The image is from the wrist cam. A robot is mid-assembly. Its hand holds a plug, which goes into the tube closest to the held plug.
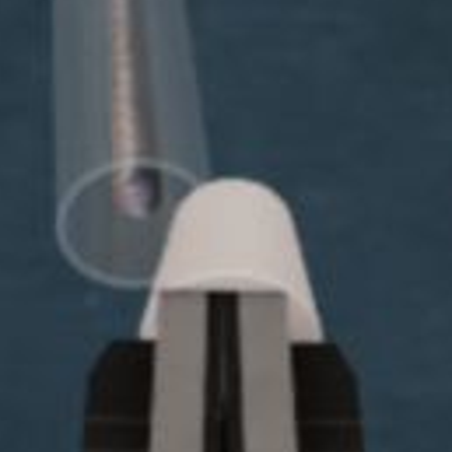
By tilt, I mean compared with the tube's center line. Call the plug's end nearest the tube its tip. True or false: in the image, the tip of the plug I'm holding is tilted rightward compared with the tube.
True

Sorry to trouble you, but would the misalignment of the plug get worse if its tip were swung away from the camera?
Yes

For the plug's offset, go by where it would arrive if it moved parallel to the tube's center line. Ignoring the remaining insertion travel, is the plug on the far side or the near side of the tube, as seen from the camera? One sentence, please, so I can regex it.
It is on the near side.

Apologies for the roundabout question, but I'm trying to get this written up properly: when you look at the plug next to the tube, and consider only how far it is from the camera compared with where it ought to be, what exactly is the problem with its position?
It's too close to the camera

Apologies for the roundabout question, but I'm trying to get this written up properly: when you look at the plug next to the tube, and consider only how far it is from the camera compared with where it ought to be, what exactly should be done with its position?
Move it farther from the camera

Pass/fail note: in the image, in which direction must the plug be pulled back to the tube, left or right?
Left
